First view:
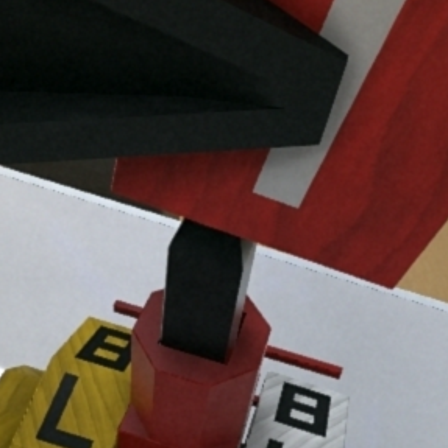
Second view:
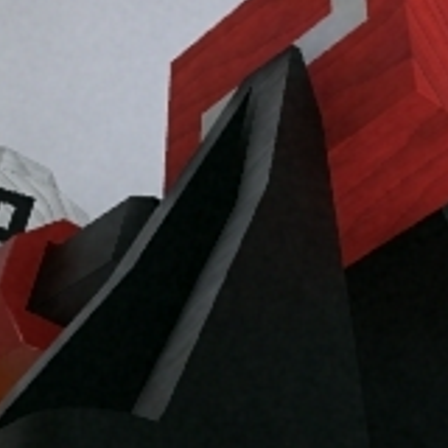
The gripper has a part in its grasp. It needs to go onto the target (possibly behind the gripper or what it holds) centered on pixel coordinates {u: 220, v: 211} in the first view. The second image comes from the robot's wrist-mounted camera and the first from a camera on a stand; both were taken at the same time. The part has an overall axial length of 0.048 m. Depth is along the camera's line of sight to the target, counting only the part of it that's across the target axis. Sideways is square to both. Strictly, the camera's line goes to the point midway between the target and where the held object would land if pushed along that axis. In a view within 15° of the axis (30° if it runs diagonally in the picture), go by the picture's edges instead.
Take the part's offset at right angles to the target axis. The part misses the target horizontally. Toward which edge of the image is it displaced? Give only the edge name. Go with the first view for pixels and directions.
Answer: right
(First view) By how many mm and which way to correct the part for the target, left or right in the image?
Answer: 6 mm left
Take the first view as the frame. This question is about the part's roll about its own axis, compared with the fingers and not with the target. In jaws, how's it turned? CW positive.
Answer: -2°
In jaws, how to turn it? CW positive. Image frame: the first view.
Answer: +2°
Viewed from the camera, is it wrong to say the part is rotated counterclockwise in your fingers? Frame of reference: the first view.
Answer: No
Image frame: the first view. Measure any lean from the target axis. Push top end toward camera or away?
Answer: away
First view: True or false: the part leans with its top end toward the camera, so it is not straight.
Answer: True
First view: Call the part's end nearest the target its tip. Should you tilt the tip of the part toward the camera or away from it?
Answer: toward
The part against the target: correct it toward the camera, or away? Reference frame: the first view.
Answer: away
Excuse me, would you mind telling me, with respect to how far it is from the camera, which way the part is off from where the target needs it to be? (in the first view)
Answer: Too near the camera
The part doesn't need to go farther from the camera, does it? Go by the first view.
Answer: Yes, it does.
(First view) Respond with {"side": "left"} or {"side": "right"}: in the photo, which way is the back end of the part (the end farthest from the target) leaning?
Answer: {"side": "right"}
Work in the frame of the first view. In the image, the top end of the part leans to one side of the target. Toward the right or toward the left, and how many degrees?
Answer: Toward the right, 9°
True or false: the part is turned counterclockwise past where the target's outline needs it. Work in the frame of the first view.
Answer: True
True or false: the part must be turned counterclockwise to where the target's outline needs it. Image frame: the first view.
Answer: False
